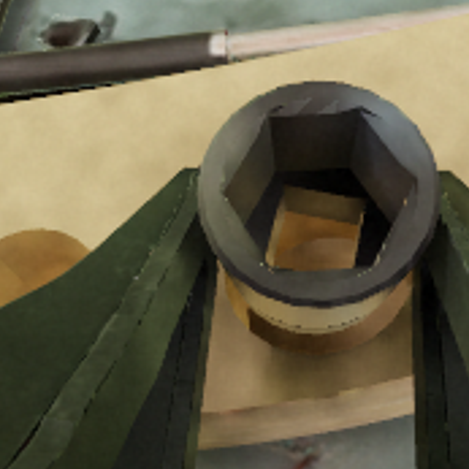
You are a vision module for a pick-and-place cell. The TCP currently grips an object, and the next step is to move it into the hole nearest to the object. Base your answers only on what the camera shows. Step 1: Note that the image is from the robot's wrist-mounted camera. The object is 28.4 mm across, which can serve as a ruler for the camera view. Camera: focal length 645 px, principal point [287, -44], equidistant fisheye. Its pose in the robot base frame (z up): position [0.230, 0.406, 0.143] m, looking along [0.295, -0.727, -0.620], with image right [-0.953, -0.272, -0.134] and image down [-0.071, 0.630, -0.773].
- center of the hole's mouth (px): [317, 265]
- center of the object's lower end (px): [314, 252]
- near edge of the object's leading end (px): [333, 332]
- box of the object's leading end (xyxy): [229, 175, 398, 334]
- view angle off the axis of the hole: 24°
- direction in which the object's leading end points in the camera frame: [0.02, 0.62, 0.79]
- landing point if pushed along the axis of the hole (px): [317, 267]
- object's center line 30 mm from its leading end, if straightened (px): [291, 159]
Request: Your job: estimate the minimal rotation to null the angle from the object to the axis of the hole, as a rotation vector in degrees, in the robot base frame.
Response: [11, 10, 0]
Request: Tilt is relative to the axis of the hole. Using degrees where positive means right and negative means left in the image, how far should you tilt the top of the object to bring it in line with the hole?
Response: -4°
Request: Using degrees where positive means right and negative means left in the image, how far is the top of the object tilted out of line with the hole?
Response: 4°
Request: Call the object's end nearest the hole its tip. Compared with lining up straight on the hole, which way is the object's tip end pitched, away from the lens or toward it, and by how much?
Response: Away from the lens, 14°
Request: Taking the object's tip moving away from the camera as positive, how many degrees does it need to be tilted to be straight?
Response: -14°
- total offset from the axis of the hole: 0.3 mm
